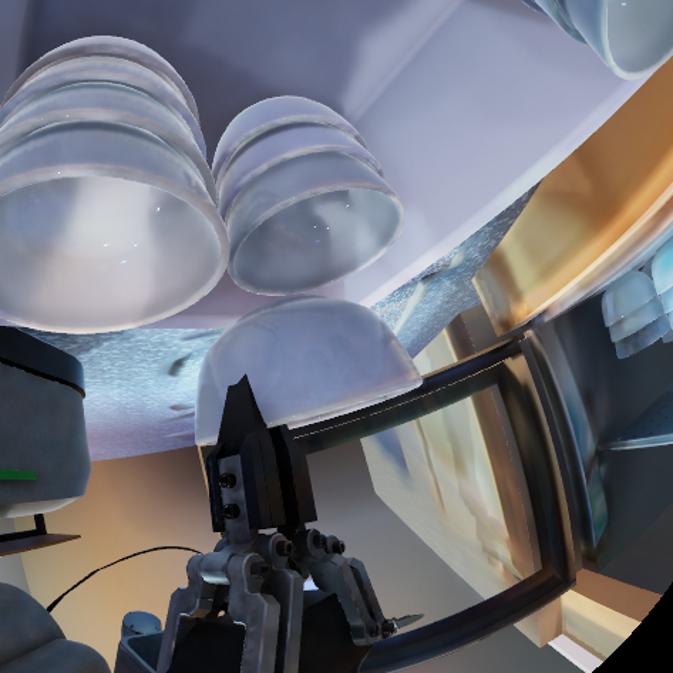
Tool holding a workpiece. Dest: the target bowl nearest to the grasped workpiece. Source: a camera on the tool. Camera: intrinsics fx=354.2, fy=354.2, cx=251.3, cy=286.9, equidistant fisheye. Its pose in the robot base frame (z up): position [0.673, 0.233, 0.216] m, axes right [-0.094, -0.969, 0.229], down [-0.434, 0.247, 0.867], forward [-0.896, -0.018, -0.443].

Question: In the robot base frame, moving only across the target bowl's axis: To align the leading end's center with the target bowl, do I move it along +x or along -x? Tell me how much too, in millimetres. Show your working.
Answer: Move right ≈ 32.0 mm, along [0.18, -0.98, 0.00]
Move to the far side ≈ 11.8 mm, along [-0.98, -0.18, 0.00]
x: 32.0 × 0.18 + 11.8 × -0.98 = -5.8 mm
Answer: 5.8 mm -x
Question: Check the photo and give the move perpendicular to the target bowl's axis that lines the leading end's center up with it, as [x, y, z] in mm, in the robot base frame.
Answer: [-5.9, -33.6, 0.0]
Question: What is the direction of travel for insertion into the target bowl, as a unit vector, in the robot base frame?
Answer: [0.00, 0.00, -1.00]
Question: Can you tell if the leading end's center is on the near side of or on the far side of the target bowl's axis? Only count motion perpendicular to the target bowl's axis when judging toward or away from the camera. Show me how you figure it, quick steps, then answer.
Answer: Leading end at [284, 319], target bowl at [320, 250]
Gap along the axis ≈ 38.3 mm
Pushed straight in, it lands at [266, 258]
Its miss has a component of 9.9 px to the near side
Scale that way ≈ 0.84 px/mm
Offset = 9.9 / 0.84 = 11.8 mm
Answer: Near side
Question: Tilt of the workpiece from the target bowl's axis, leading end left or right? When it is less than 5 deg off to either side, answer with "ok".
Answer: ok
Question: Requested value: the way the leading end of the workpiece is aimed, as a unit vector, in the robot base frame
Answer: [0.02, -0.01, -1.00]
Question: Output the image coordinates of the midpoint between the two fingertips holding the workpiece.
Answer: [246, 370]
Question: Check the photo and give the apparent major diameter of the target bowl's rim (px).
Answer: 176
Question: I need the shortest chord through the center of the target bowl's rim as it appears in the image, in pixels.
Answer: 88
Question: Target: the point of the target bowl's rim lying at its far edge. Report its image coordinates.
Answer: [327, 284]
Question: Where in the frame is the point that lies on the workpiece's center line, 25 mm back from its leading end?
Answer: [296, 364]
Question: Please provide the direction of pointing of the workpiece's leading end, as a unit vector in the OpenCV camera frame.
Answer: [-0.22, -0.88, 0.42]
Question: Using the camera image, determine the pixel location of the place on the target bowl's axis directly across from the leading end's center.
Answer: [342, 307]
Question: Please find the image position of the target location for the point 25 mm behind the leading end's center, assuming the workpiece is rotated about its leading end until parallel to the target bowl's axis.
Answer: [296, 363]
